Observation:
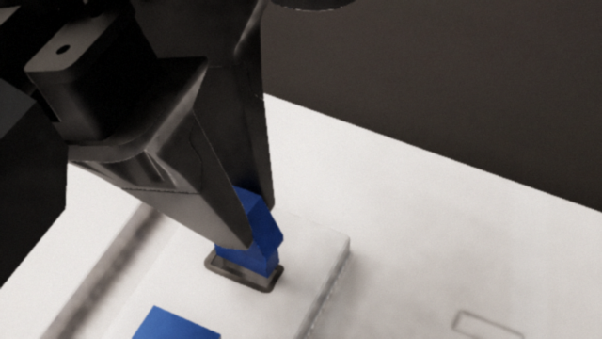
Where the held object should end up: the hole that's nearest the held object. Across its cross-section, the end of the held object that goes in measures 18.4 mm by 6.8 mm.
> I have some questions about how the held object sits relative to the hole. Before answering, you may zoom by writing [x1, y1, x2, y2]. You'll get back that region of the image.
[190, 199, 330, 339]
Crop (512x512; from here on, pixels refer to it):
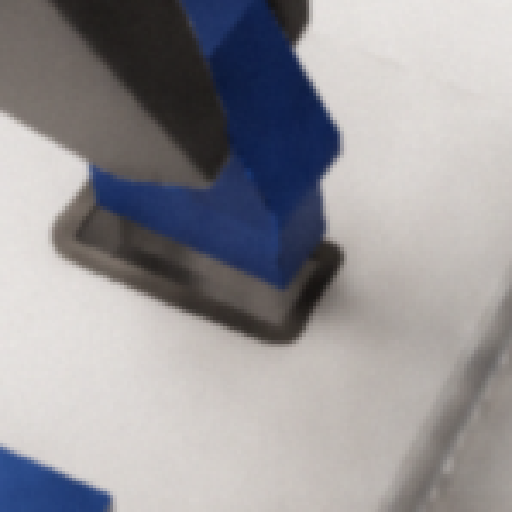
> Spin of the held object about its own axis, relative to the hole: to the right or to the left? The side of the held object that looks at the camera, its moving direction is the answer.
left
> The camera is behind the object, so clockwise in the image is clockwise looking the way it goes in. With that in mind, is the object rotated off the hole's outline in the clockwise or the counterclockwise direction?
It's rotated off in the clockwise direction.
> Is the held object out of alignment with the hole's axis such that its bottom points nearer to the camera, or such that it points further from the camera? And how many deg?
nearer, 3°
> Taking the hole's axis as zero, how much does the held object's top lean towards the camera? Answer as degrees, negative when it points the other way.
-3
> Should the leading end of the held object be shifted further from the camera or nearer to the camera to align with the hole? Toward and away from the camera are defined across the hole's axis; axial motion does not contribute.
nearer
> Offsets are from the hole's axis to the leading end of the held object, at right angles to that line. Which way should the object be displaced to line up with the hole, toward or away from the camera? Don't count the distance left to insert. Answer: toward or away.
toward
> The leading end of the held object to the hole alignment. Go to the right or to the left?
left
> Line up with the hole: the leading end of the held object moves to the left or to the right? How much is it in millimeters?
left, 1.4 mm
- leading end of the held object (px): (211, 217)
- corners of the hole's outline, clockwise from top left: (114, 172), (322, 257), (280, 328), (70, 239)
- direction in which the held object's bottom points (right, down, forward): [0.06, 0.67, 0.74]
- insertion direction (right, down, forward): [-0.01, 0.64, 0.77]
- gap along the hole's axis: 2.4 mm
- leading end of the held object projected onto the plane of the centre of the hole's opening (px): (212, 233)
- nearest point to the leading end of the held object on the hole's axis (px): (195, 232)
